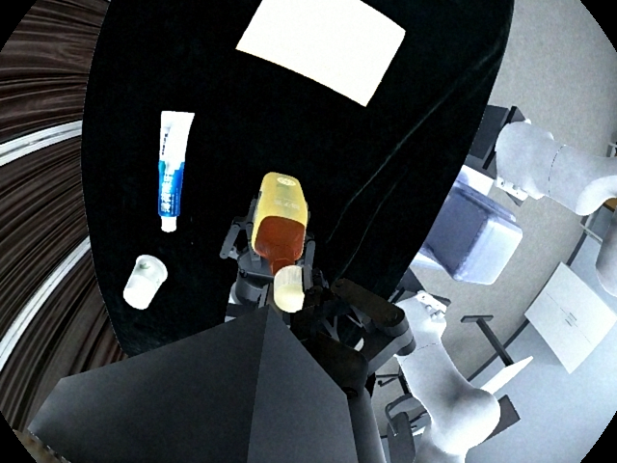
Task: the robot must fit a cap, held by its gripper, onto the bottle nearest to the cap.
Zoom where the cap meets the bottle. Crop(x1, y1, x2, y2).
crop(240, 230, 340, 330)
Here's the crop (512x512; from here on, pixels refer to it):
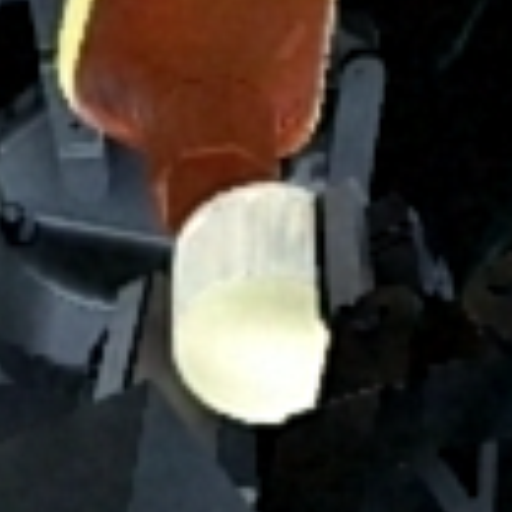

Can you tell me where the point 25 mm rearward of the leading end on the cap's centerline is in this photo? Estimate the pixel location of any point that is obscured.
x=273, y=353

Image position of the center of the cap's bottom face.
x=270, y=258

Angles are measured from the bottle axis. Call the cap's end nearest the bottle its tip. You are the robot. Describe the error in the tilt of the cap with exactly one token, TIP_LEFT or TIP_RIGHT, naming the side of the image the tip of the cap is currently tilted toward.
TIP_RIGHT

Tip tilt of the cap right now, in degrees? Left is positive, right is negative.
-3°

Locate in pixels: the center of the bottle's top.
x=218, y=199

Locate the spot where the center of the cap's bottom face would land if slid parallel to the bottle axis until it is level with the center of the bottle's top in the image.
x=262, y=195

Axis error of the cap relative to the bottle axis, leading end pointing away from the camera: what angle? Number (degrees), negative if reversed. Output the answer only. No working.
6

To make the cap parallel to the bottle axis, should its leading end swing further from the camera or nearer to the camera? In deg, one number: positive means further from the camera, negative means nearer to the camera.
-6

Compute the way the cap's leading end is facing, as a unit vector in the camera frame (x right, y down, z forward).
[-0.07, -0.40, 0.91]
